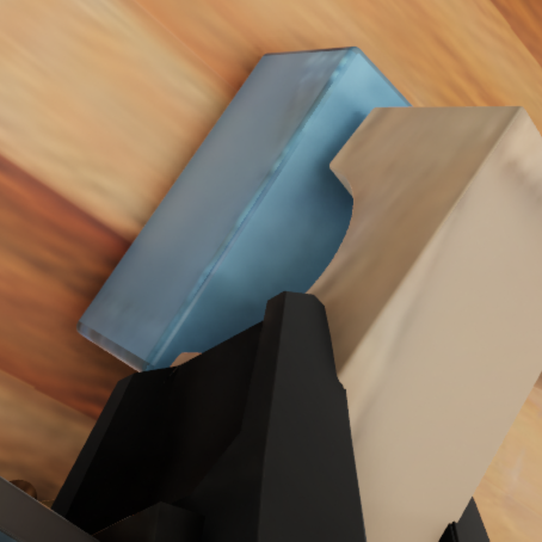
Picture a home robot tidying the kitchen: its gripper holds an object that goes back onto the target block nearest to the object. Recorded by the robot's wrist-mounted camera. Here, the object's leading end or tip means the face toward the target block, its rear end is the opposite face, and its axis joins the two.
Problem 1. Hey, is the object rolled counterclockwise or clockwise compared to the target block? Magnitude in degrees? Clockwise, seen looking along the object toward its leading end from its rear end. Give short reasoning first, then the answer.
Across its leading end, its midline runs from [171, 508] to [417, 169]
Matched to the target block, that would run from [191, 521] to [404, 153]
So it's rolled about 7° clockwise
So: clockwise, 7 deg

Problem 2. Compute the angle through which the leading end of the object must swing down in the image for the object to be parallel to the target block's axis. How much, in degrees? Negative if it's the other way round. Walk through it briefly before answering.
Leading end at [308, 320]
30 mm back along its center line: [451, 367]
If it were straight, that would be at [447, 374]
The difference has a component of 6.8 px up in the image
At about 8.37 px/mm, that's 6.8 / 8.37 = 0.8 mm
Its rear end leans asin(0.8 / 30) = 2° that way, so its leading end points down in the image
So: -2

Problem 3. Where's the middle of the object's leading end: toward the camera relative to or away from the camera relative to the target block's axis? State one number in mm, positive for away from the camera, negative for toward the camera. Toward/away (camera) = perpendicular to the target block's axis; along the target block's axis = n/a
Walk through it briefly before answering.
Leading end at [308, 320], target block at [318, 245]
Gap along the axis ≈ 5.1 mm
Pushed straight on, it lands at [289, 313]
Its miss has a component of 6.3 px toward the camera
Scale that way ≈ 5.15 px/mm
Offset = 6.3 / 5.15 = 1.2 mm
So: -1.2

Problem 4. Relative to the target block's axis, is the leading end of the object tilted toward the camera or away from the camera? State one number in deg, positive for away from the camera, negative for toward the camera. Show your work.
If it were straight, the object would be seen about 37° from end-on
It's seen about 38° from end-on
Its rear end leans 38 - 37 = 1° away from the camera, so its leading end points toward the camera
So: -1

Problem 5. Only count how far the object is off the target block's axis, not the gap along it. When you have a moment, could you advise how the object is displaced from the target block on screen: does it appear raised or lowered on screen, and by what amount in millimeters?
Lowered, 11.3 mm

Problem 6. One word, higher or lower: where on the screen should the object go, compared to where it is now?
higher

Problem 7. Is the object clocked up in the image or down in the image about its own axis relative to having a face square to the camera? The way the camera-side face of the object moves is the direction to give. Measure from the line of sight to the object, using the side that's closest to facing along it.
up

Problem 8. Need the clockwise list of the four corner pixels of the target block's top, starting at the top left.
[358, 39], [456, 148], [277, 459], [134, 373]

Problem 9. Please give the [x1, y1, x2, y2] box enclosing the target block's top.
[134, 39, 456, 459]

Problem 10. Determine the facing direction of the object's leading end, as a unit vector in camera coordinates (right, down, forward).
[-0.65, -0.04, 0.76]
